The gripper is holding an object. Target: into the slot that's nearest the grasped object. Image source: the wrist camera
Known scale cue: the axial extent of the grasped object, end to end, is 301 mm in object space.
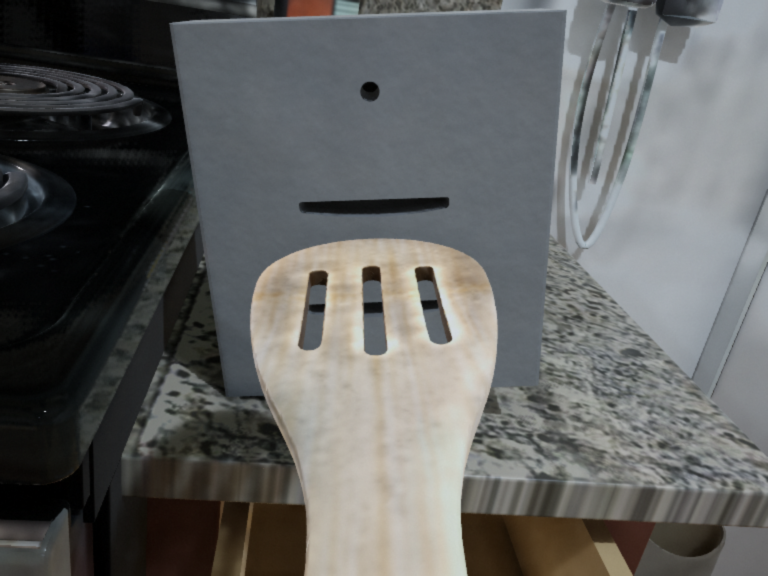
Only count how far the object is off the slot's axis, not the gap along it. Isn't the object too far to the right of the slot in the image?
No

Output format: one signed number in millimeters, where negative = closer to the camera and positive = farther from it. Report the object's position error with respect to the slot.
-6.5

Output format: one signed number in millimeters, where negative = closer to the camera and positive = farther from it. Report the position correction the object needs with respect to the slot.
6.5

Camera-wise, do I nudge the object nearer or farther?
farther
